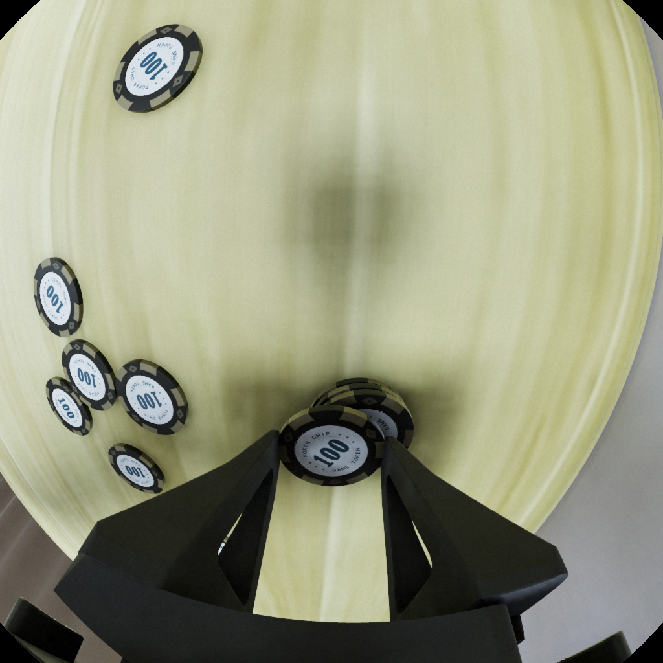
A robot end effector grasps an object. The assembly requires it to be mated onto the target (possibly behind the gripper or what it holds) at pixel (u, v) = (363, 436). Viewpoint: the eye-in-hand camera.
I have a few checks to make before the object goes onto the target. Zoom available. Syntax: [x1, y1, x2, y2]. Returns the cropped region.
[180, 360, 420, 600]
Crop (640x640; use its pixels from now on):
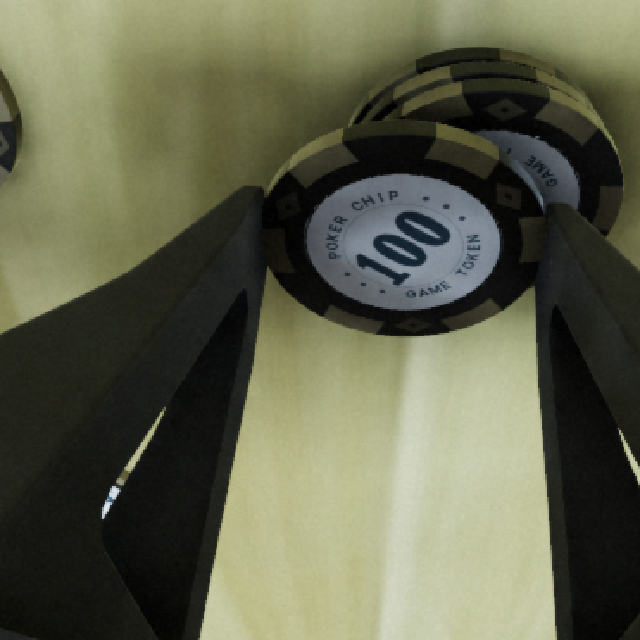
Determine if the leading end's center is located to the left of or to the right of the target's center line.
left
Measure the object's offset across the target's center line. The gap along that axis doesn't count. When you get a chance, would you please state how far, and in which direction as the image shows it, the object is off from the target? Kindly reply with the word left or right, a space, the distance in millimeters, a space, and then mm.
left 12.2 mm
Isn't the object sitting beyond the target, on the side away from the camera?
Yes
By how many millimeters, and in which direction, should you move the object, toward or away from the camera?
0.7 mm toward the camera
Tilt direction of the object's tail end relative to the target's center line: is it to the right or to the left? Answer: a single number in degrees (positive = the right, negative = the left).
0
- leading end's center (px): (403, 232)
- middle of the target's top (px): (488, 204)
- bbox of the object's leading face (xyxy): [262, 119, 546, 321]
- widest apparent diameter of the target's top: 275 px
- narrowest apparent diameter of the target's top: 205 px
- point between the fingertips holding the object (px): (403, 229)
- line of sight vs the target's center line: 41 degrees
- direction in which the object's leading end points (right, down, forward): [0.03, -0.37, 0.93]
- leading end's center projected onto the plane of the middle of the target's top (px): (404, 209)
